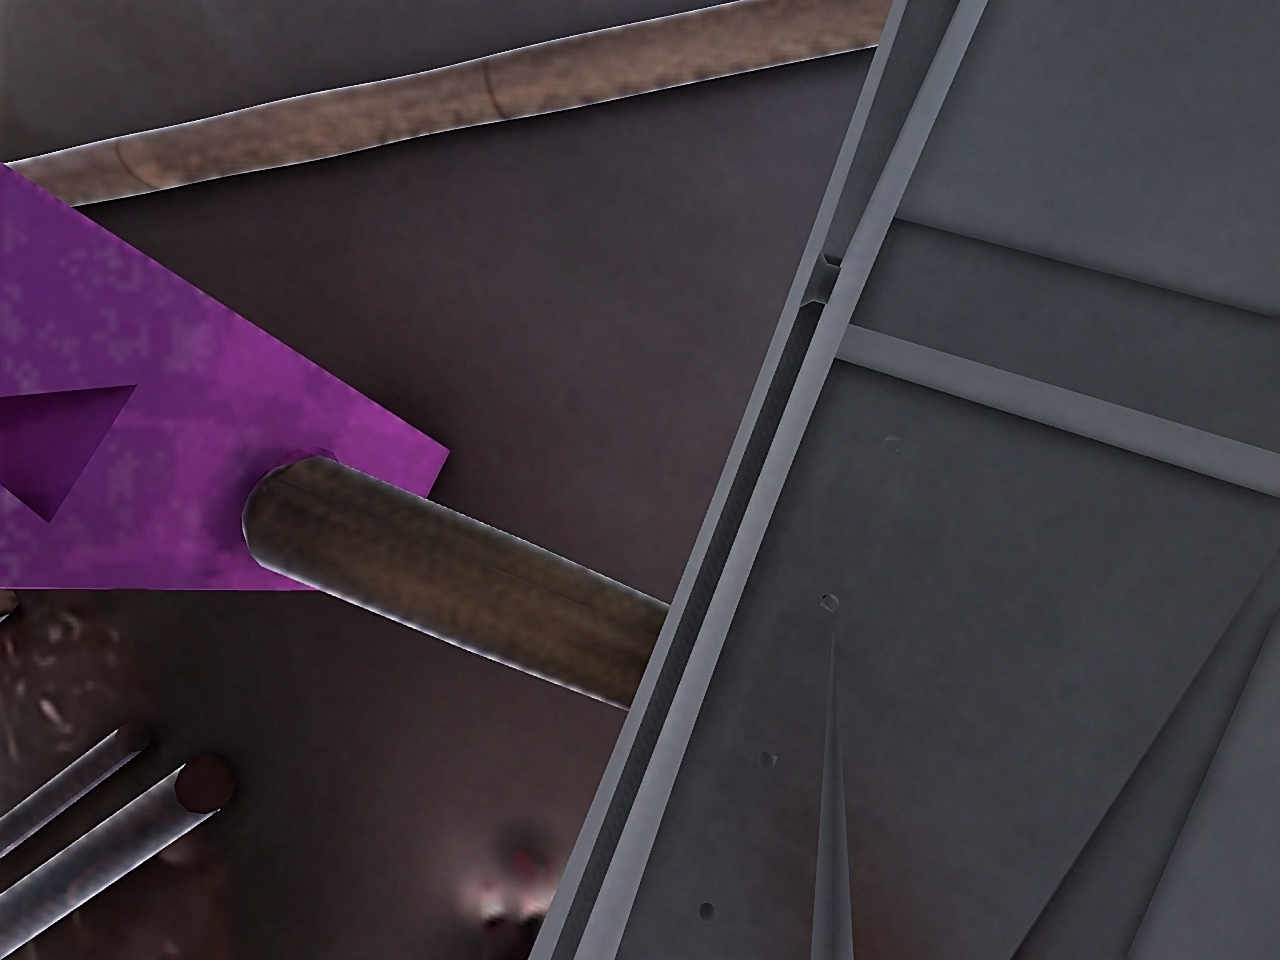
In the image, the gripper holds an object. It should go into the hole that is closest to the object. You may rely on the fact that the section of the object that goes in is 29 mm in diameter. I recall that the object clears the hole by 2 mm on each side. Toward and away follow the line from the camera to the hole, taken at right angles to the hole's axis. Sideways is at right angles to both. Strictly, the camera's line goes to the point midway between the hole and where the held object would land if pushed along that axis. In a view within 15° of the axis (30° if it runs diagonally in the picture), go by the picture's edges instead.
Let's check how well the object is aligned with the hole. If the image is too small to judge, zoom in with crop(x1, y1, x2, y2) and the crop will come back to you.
crop(40, 210, 790, 960)
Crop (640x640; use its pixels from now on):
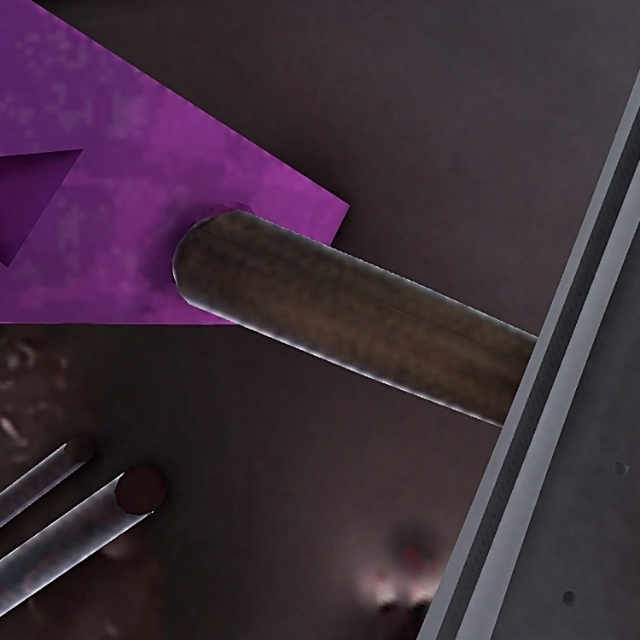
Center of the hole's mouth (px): (218, 248)
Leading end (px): (202, 249)
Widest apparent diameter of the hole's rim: 109 px
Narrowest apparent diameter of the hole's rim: 67 px
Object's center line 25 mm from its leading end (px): (282, 282)
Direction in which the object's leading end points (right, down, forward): [-0.93, -0.37, 0.05]
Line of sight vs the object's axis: 56.7 deg
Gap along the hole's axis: 8.7 mm
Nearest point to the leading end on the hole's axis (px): (241, 259)
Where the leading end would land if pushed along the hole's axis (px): (177, 237)
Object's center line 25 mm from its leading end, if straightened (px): (277, 283)
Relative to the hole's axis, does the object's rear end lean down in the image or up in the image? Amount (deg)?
2.1 deg up
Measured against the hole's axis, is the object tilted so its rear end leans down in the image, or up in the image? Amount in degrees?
2.1 deg up
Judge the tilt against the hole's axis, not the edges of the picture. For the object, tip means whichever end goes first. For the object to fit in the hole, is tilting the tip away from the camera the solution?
Yes
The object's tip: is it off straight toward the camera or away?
Toward, by 4.8°.
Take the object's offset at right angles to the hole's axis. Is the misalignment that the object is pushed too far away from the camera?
No
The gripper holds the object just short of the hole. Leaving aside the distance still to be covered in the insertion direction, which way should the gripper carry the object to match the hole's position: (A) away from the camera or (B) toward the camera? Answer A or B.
A
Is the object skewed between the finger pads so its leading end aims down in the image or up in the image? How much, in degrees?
1.1 deg up
